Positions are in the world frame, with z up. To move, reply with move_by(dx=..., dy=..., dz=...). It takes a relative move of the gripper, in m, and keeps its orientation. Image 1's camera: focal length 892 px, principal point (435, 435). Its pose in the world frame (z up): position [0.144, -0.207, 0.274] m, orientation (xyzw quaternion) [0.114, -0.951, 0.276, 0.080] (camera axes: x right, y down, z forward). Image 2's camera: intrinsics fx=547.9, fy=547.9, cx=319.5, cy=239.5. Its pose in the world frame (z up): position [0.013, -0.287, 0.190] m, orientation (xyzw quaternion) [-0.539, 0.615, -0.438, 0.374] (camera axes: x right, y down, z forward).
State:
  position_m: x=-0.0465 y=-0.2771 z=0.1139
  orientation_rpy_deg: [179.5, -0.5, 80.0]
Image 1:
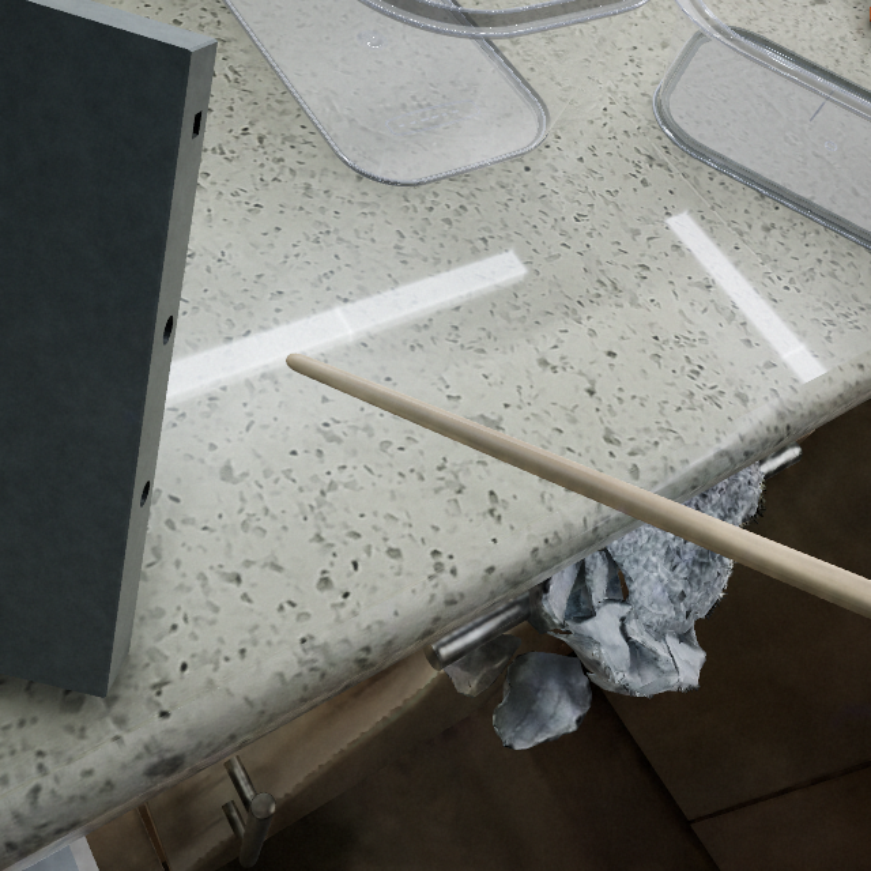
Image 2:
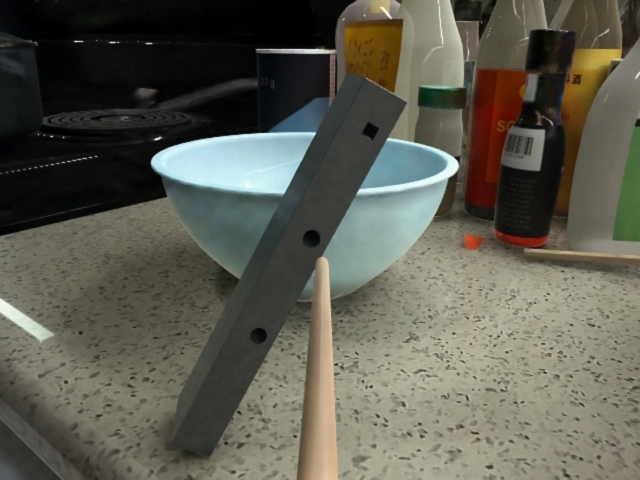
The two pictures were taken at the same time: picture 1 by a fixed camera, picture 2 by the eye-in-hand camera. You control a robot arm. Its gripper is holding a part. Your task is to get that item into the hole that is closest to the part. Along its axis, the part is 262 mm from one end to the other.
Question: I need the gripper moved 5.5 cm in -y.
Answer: move_by(dx=0.0000, dy=-0.0550, dz=0.0000)
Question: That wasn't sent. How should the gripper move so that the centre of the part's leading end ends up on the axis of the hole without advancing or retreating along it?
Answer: move_by(dx=0.0000, dy=0.0001, dz=-0.0015)
